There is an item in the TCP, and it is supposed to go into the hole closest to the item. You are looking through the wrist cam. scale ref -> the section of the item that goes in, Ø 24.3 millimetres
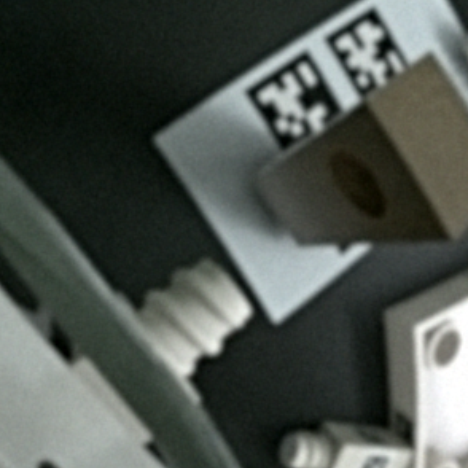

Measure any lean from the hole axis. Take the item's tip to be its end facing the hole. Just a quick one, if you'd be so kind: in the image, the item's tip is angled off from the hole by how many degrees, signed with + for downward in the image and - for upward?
-3°
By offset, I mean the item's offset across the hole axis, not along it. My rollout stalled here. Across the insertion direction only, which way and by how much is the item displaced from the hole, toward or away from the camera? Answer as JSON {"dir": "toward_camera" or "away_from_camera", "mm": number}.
{"dir": "toward_camera", "mm": 8.6}
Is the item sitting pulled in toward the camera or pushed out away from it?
Pulled in toward the camera, 8.6 mm.
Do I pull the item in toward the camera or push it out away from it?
Push it out away from the camera, 8.6 mm.
